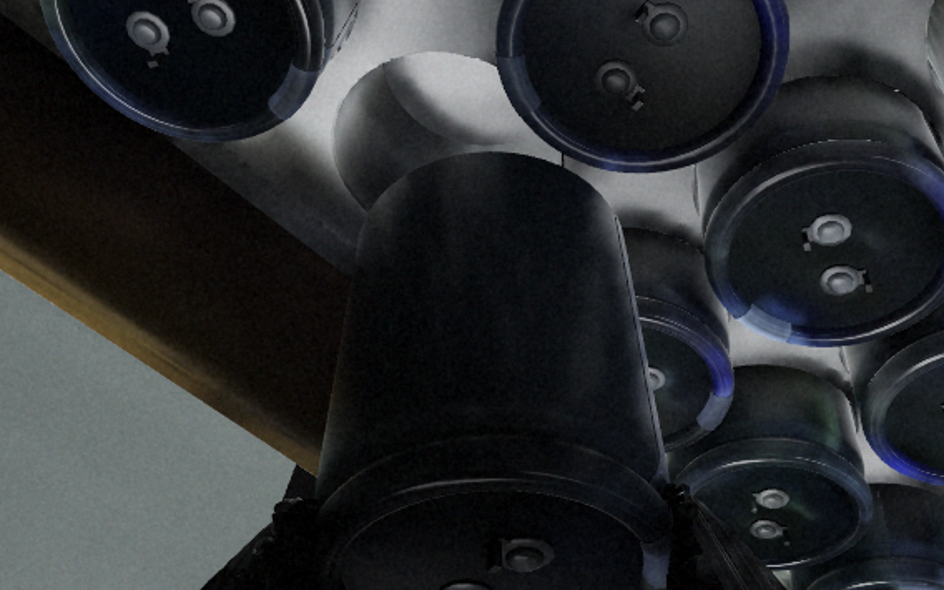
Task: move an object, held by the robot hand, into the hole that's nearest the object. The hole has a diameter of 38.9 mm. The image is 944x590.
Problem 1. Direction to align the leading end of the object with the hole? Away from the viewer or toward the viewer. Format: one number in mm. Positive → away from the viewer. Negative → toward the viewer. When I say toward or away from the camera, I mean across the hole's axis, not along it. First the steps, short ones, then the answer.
Leading end at [491, 254], hole at [446, 157]
Gap along the axis ≈ 26.3 mm
Pushed straight in, it lands at [513, 154]
Its miss has a component of 20.4 px toward the viewer
Scale that way ≈ 4.82 px/mm
Offset = 20.4 / 4.82 = 4.2 mm
Answer: +4.2
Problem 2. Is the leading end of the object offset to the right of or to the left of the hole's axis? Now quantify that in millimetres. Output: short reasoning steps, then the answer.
Leading end at [491, 254], hole at [446, 157]
Gap along the axis ≈ 26.3 mm
Pushed straight in, it lands at [513, 154]
Its miss has a component of 63.6 px to the right
Scale that way ≈ 5.9 px/mm
Offset = 63.6 / 5.9 = 10.8 mm
Answer: right, 10.8 mm
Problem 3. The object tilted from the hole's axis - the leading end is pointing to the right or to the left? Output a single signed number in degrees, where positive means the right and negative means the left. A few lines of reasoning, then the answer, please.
Leading end at [491, 254]
30 mm back along its center line: [493, 423]
If it were straight, that would be at [456, 418]
The difference has a component of 37.0 px to the right
At about 8.45 px/mm, that's 37.0 / 8.45 = 4.4 mm
Its tail end leans asin(4.4 / 30) = 8° that way, so its leading end points to the left
Answer: -8
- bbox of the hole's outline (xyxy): [333, 54, 561, 246]
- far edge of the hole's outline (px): [426, 242]
